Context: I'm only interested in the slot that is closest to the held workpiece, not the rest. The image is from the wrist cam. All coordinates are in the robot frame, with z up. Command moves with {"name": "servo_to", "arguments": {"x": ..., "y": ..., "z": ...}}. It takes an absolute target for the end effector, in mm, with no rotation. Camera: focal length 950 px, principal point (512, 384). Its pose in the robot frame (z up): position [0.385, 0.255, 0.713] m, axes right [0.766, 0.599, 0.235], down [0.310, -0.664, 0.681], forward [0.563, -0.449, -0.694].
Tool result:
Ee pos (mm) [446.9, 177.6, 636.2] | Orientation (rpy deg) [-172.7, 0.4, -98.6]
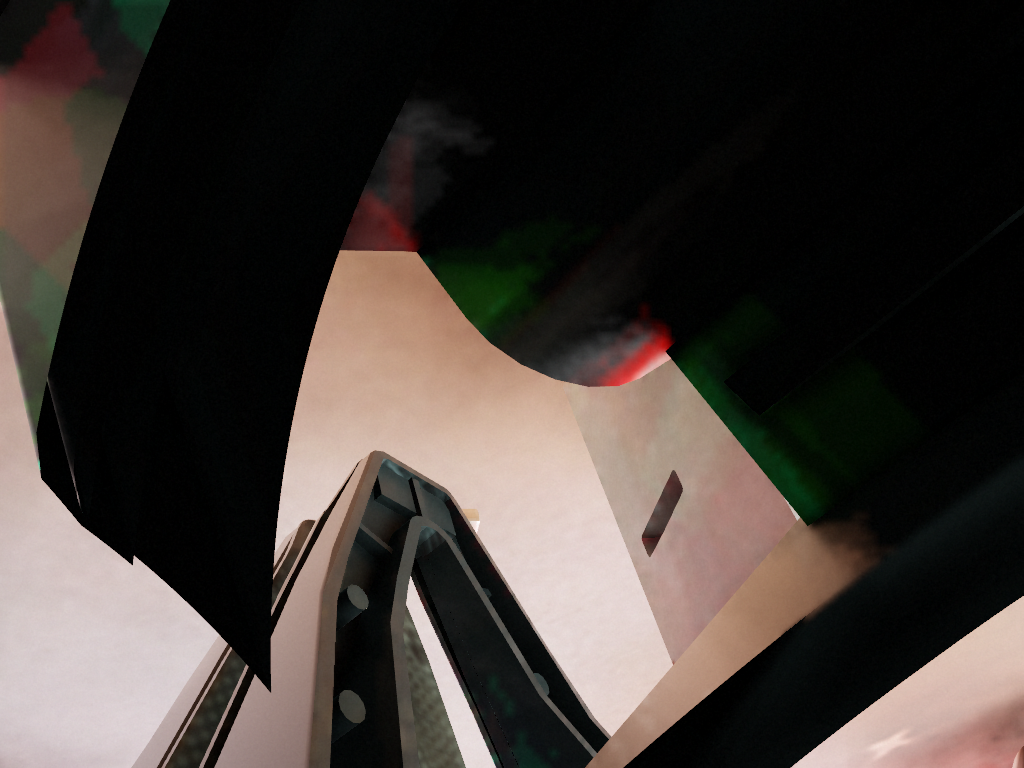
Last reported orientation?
[-172.7, 0.4, -98.6]

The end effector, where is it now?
[446.9, 177.6, 636.2]

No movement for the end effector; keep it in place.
{"name": "servo_to", "arguments": {"x": 446.9, "y": 177.6, "z": 636.2}}

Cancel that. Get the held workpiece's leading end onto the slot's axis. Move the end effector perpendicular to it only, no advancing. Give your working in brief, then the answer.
Now at [446.9, 177.6, 636.2]
Move by [0.4, -0.8, 0.0]
x: 446.9 + 0.4 = 447.3
y: 177.6 - 0.8 = 176.8
z: 636.2 + 0.0 = 636.2
=> {"name": "servo_to", "arguments": {"x": 447.3, "y": 176.8, "z": 636.2}}
